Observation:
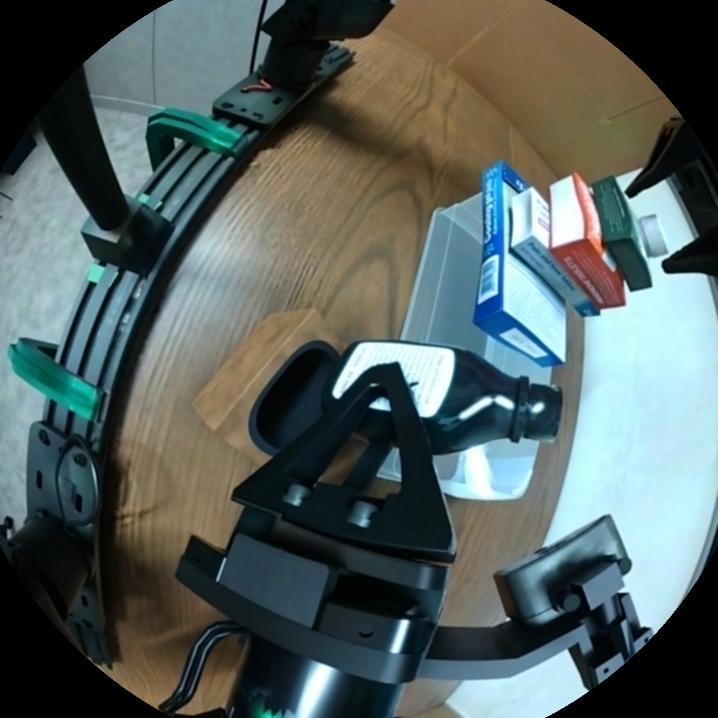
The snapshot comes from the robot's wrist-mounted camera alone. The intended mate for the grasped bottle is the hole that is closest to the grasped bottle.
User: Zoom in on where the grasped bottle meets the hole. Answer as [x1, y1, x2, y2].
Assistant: [150, 140, 570, 560]
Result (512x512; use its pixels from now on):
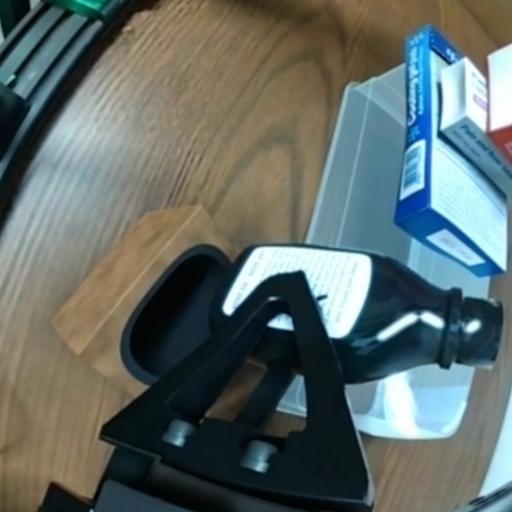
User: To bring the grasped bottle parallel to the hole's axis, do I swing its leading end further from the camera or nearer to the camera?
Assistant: Further
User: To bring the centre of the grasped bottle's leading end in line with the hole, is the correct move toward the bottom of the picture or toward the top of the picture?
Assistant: Down
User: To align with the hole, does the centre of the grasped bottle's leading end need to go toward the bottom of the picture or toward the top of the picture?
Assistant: Down
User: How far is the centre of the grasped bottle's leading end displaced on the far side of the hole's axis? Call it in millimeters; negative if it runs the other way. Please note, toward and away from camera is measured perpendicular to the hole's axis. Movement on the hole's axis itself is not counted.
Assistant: 19
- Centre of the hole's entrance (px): (184, 315)
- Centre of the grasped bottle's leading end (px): (237, 295)
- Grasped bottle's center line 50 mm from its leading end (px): (347, 313)
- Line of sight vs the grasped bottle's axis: 57 degrees
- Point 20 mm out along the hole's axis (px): (212, 324)
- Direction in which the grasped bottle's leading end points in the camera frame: [-0.85, -0.10, 0.51]
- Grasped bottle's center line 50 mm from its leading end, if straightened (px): (333, 313)
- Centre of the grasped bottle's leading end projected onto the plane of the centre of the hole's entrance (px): (226, 292)
